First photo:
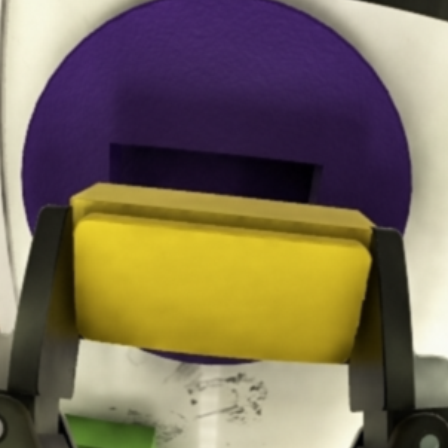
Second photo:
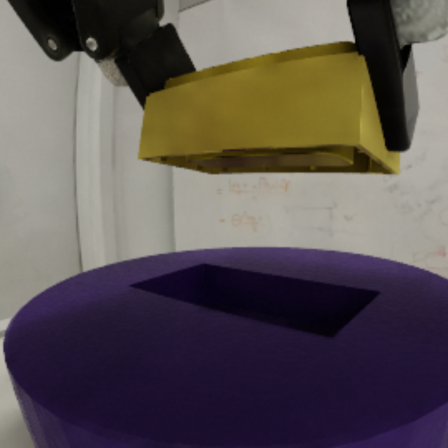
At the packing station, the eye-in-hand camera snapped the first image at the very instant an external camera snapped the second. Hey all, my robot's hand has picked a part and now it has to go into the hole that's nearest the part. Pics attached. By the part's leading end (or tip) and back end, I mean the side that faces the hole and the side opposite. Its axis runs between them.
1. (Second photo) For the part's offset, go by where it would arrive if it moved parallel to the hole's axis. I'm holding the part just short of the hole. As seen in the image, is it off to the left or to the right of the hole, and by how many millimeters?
To the right, 4.1 mm
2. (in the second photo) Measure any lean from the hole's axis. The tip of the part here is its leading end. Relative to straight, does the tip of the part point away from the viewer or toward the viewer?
toward
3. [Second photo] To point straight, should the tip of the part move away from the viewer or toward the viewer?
away
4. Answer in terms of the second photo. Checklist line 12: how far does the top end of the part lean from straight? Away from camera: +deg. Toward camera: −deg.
7°
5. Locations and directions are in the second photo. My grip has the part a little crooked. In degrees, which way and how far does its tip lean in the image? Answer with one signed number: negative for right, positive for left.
5°
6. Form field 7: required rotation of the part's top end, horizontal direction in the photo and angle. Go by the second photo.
Left, 5°
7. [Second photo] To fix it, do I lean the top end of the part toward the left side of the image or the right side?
Left side
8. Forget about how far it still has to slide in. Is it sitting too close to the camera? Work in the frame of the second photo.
Yes
